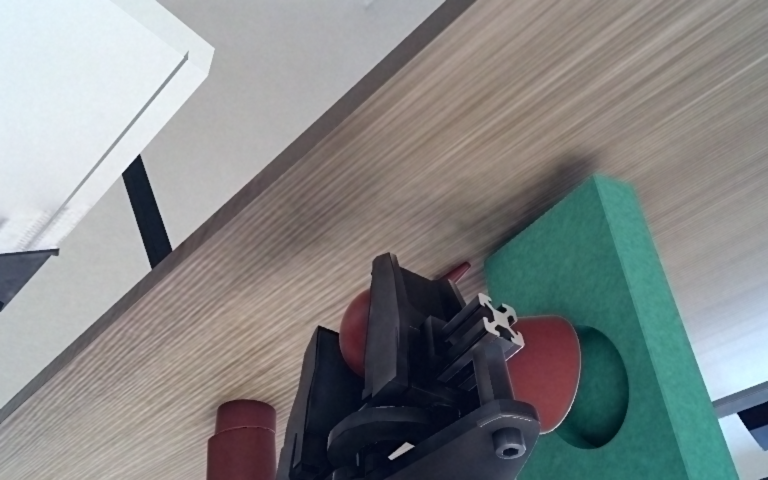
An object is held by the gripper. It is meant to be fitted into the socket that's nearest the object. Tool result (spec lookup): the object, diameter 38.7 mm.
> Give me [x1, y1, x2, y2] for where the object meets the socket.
[270, 40, 710, 480]
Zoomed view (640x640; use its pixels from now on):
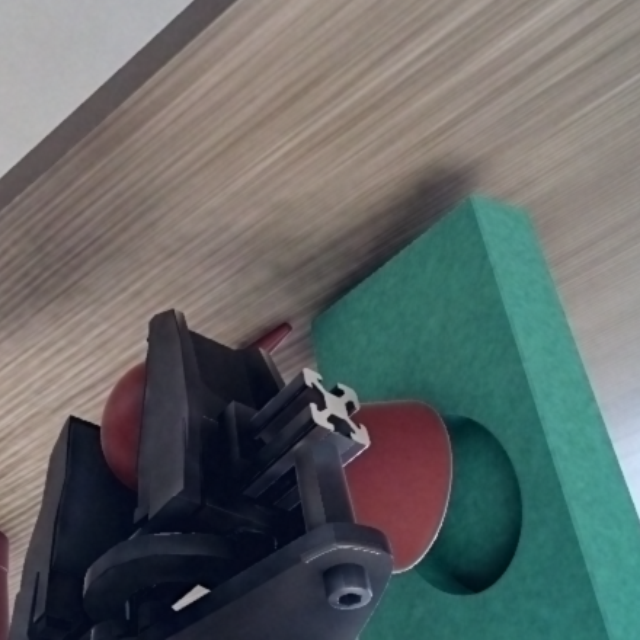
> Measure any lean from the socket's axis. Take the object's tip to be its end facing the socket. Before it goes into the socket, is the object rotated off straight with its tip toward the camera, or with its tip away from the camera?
It's rotated with its tip toward the camera.
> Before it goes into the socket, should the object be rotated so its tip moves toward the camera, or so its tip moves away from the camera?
It should be rotated so its tip moves away from the camera.
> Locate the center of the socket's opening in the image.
(449, 501)
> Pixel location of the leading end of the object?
(408, 486)
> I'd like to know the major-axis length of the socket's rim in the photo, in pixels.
182 px
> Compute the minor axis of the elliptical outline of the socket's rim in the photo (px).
130 px
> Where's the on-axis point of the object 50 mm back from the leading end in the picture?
(198, 428)
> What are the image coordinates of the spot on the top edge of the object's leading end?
(421, 404)
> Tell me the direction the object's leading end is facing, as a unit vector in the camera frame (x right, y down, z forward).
[0.95, 0.28, 0.09]
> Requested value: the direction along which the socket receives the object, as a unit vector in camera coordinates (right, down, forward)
[0.92, 0.18, 0.36]
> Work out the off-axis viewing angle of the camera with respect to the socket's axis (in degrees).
46°
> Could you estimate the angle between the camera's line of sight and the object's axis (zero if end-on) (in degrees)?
63°
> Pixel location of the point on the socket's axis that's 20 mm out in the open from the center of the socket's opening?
(379, 494)
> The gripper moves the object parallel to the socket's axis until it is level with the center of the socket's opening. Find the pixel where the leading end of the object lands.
(449, 490)
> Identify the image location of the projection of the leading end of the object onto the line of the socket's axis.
(407, 497)
